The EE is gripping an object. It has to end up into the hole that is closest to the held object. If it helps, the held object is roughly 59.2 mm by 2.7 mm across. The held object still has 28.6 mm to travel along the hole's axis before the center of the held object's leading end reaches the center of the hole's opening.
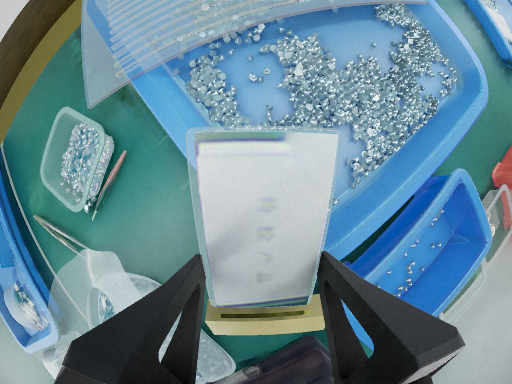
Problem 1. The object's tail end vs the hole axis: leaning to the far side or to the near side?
Far side
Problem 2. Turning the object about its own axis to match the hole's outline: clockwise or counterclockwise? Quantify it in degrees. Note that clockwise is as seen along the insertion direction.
Clockwise, 1°
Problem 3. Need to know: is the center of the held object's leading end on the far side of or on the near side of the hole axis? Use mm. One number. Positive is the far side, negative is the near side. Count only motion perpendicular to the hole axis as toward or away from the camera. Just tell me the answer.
-6.7
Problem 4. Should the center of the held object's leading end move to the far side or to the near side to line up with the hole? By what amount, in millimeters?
Far side, 6.7 mm
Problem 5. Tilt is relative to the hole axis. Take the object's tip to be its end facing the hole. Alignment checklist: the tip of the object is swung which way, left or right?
left
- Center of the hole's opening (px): (262, 315)
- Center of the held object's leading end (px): (260, 306)
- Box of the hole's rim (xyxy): [220, 310, 304, 318]
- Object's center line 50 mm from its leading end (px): (262, 241)
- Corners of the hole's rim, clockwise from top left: (220, 313), (304, 310), (304, 314), (220, 318)
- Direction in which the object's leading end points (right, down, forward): [-0.01, 0.90, 0.43]
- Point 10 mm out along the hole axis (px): (261, 309)
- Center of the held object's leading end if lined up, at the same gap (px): (259, 297)
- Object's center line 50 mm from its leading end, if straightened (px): (252, 254)
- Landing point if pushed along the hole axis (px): (263, 323)
